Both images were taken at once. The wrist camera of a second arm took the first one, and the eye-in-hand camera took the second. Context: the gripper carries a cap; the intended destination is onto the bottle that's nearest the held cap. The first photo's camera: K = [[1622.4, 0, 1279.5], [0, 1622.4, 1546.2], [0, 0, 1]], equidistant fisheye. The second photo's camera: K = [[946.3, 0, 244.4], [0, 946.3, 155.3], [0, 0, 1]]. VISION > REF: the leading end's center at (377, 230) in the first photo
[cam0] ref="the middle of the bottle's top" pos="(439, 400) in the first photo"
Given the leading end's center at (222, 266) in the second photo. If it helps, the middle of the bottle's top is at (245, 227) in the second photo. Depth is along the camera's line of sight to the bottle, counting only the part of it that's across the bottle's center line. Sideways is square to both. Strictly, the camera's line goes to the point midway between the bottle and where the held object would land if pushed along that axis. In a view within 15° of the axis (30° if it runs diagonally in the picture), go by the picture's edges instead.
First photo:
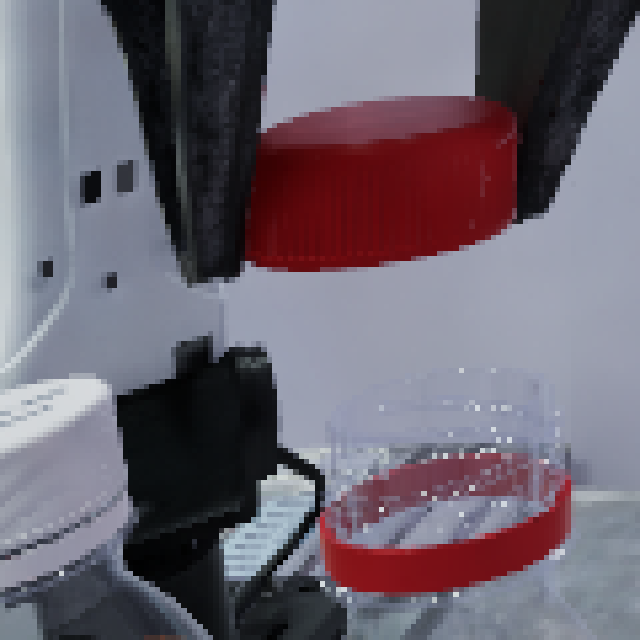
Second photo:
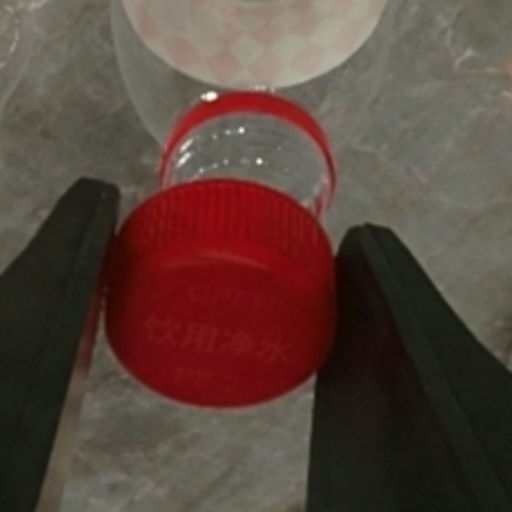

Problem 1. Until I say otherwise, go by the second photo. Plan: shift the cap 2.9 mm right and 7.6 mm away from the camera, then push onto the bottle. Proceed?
No. Tilt the cap's tail end 3 degrees toward the camera, pivoting on its leading end. Then make that move, and push it straight on.
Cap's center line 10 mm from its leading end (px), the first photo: (379, 142)
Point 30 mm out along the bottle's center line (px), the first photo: (435, 134)
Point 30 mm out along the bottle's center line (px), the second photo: (240, 371)
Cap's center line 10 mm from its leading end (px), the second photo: (219, 323)
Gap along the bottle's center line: 19.2 mm
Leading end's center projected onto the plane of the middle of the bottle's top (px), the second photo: (228, 184)
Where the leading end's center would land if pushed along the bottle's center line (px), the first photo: (384, 394)

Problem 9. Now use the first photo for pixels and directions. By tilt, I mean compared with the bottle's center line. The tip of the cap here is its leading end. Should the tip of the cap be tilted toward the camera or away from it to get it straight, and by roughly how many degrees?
Toward the camera, 3°

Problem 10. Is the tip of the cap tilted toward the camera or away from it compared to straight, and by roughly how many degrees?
Away from the camera, 3°
